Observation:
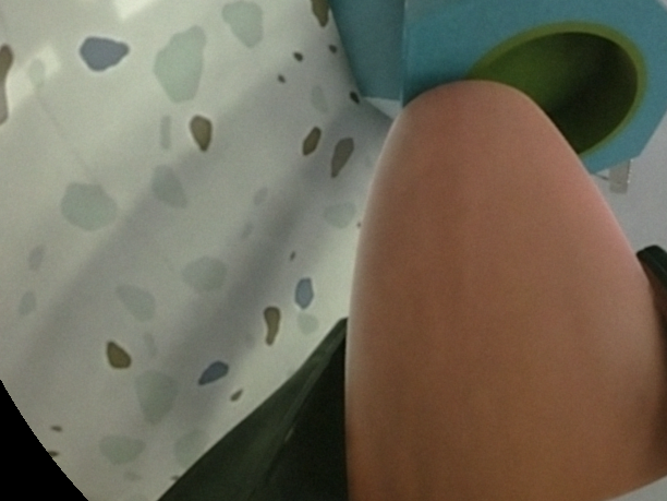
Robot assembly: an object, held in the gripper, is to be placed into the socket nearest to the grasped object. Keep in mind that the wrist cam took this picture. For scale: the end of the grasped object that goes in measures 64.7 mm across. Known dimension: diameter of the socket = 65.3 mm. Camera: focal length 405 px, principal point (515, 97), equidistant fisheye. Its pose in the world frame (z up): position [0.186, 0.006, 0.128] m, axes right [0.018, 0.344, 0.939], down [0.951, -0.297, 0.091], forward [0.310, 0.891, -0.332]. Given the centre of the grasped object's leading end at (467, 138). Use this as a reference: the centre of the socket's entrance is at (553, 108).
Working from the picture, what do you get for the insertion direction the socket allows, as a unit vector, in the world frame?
[-0.43, 0.76, -0.49]
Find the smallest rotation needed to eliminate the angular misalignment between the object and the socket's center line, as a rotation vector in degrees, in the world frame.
[-1, 1, 2]
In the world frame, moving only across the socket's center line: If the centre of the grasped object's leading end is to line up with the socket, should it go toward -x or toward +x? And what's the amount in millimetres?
3.4 mm -x
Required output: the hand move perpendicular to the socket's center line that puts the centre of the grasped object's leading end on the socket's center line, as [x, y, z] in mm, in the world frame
[-3.4, 15.9, 27.5]
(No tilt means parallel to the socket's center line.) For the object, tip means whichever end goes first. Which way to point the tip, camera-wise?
Toward the camera.
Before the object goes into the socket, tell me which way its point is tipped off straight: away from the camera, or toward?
Away
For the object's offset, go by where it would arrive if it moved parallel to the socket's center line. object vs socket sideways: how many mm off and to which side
31.6 mm, left
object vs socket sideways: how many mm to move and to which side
31.6 mm, right
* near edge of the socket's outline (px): (542, 35)
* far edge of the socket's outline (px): (561, 160)
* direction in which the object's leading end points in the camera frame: [-0.20, -0.65, 0.73]
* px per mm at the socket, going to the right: 2.8
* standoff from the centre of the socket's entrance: 6.5 mm
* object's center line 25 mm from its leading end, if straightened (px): (478, 200)
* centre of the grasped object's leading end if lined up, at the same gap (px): (559, 121)
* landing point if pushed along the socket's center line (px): (465, 124)
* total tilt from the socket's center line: 2.1°
